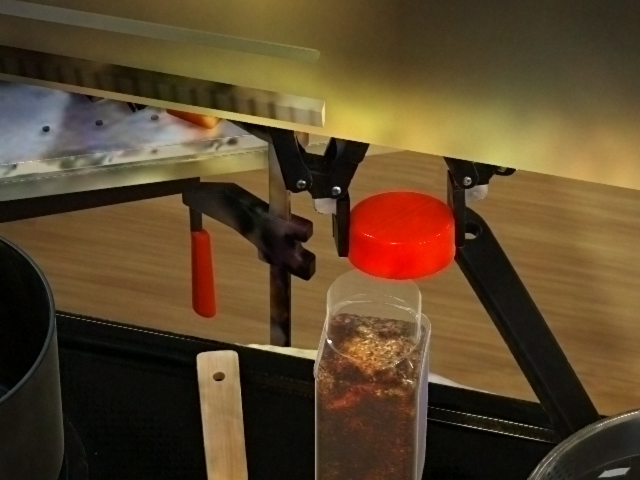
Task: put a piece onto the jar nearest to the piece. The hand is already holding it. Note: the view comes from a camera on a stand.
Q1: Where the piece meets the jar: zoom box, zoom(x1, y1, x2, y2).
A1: zoom(230, 130, 470, 370)
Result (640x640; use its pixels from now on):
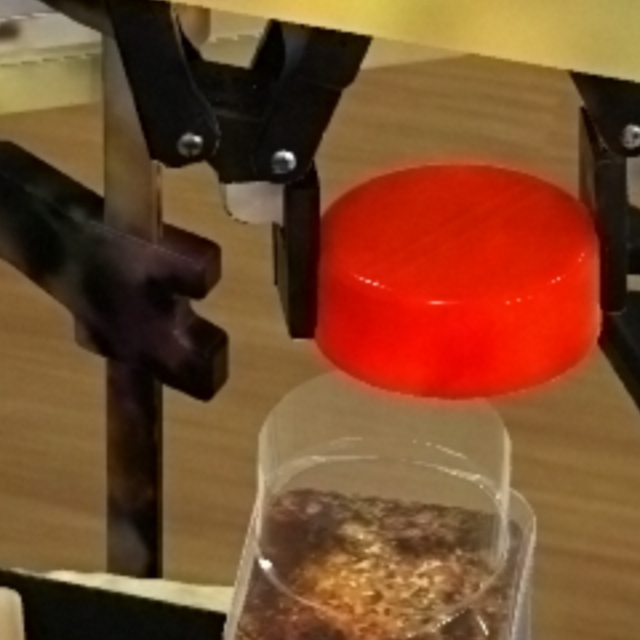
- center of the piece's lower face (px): [456, 324]
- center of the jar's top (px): [384, 450]
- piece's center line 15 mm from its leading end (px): [456, 259]
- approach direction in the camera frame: [-0.01, 0.74, 0.67]
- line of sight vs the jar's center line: 47°
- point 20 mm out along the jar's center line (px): [387, 376]
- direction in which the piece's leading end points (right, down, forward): [0.02, 0.86, 0.51]

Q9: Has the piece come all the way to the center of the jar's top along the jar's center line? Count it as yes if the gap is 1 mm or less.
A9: no
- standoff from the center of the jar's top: 28 mm
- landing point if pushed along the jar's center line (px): [451, 427]

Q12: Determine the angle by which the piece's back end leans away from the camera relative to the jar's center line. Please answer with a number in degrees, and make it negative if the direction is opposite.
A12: 11

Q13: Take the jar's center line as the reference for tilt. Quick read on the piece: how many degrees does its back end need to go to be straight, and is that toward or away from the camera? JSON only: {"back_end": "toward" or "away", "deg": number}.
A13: {"back_end": "toward", "deg": 11}

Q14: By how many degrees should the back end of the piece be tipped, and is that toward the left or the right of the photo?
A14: 2°, toward the right.

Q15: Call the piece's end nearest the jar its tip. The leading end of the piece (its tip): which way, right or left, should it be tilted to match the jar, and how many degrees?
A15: Left, 2°

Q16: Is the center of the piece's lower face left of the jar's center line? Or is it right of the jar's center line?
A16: right

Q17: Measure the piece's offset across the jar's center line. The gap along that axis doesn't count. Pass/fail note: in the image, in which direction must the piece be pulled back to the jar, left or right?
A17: Left

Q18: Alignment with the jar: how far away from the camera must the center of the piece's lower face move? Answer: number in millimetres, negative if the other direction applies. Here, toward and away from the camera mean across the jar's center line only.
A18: -8

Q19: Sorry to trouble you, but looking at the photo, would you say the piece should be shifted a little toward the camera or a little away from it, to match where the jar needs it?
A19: toward
